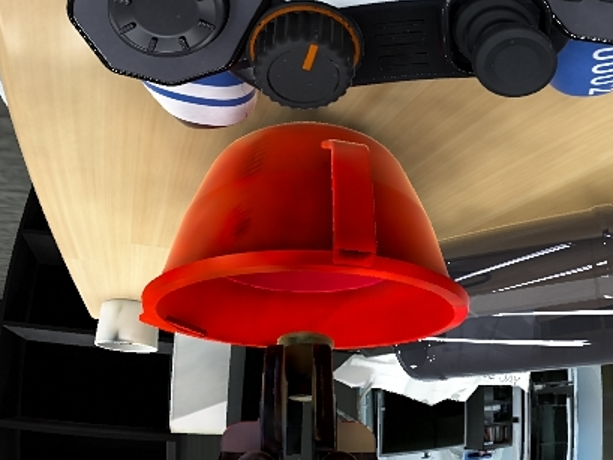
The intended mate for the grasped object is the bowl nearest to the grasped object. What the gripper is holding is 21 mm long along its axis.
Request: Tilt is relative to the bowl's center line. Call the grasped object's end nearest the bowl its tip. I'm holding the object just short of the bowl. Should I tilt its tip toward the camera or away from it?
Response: Toward the camera.
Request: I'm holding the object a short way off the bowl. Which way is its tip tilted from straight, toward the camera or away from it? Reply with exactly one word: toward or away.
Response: away
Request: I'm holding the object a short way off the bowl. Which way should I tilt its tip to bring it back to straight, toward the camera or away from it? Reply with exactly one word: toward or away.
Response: toward
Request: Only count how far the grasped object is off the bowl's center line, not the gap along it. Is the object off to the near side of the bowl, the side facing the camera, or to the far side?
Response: near
